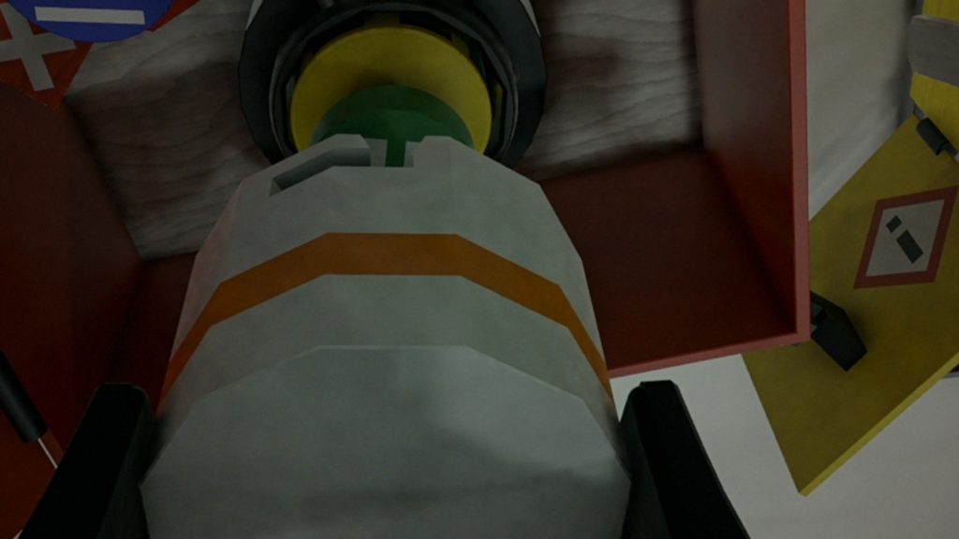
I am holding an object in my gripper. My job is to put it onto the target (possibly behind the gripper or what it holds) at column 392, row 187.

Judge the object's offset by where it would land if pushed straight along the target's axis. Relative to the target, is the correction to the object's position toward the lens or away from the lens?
Toward the lens
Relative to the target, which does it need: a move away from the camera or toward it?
toward
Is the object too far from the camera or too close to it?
Too far from the camera, by 2 mm.
